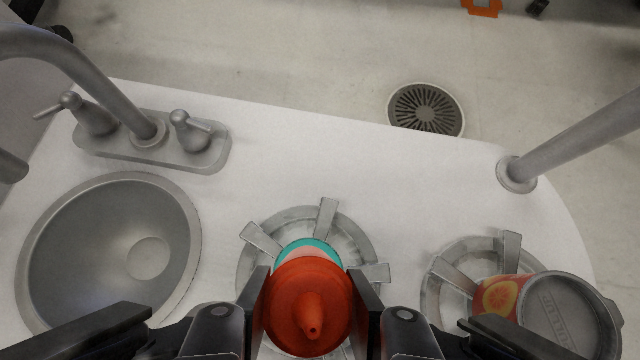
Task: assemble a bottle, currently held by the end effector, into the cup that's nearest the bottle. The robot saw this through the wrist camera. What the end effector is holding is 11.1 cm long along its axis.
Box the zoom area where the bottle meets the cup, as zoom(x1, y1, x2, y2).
zoom(200, 140, 380, 320)
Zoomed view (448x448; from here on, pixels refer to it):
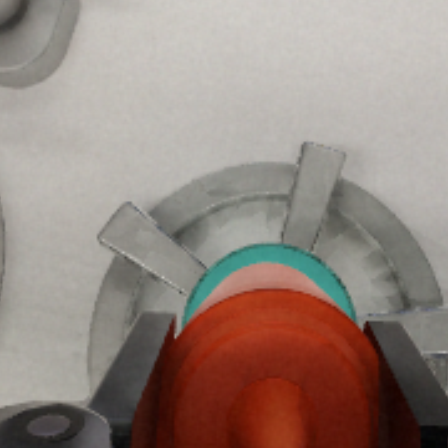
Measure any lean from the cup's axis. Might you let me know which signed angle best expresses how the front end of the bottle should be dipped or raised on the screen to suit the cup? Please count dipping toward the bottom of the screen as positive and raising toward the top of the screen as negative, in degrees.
+9.6°
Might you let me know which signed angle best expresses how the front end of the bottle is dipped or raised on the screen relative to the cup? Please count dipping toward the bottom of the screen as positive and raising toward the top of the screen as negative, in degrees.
-9.6°
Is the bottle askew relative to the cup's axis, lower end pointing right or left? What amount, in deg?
Left, 1.0°
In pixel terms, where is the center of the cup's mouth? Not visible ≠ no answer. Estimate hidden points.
(269, 331)
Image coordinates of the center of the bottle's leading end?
(267, 329)
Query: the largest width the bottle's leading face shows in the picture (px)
136 px
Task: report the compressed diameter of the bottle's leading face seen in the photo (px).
130 px
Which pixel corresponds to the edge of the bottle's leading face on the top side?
(268, 262)
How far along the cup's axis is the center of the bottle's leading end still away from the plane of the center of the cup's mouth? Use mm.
Hard to tell from nearly end-on: roughly 0 to 10 mm. A side view would settle it.
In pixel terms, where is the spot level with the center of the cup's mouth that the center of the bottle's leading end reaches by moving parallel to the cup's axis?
(267, 330)
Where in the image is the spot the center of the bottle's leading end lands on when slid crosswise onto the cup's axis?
(269, 331)
